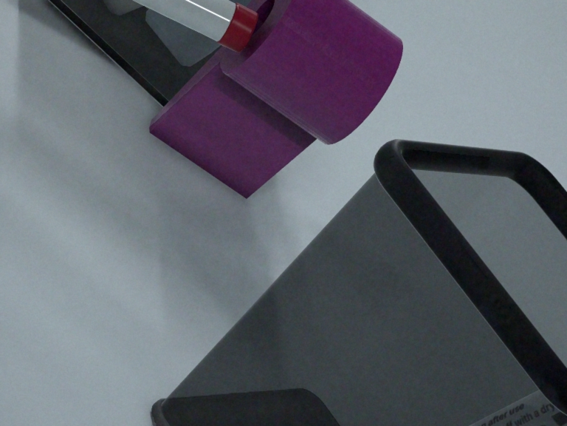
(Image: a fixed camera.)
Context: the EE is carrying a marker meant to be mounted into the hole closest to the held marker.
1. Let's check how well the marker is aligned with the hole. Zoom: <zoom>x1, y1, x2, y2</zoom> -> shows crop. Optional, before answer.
<zoom>170, 0, 330, 160</zoom>
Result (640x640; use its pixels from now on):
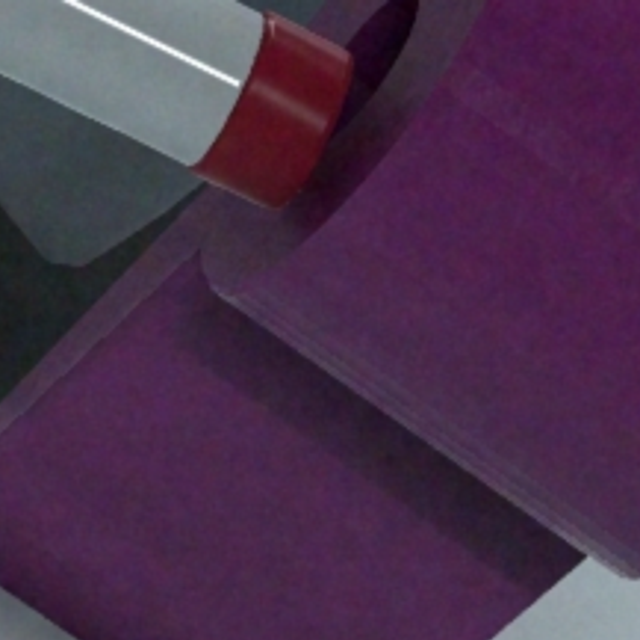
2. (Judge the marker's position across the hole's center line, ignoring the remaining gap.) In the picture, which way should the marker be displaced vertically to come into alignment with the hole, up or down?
Up
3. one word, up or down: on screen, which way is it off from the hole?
down
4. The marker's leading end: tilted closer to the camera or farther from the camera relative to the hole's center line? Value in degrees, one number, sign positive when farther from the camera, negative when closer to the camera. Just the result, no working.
-4.8
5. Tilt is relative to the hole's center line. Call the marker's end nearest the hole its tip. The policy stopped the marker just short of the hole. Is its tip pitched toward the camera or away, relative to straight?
Its tip is pitched toward the camera.
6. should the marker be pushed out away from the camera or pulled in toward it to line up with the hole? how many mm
pushed out away from the camera, 7 mm
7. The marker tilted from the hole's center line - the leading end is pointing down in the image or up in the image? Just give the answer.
Up
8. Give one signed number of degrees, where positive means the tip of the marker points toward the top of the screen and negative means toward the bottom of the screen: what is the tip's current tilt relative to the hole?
9.5
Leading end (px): (314, 133)
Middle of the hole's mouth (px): (359, 69)
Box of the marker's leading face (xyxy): [273, 53, 355, 213]
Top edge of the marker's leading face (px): (353, 53)
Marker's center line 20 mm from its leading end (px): (73, 15)
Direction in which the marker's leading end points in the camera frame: [0.88, 0.41, 0.24]
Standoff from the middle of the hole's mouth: 2 mm
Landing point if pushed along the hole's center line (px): (335, 148)
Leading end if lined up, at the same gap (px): (339, 54)
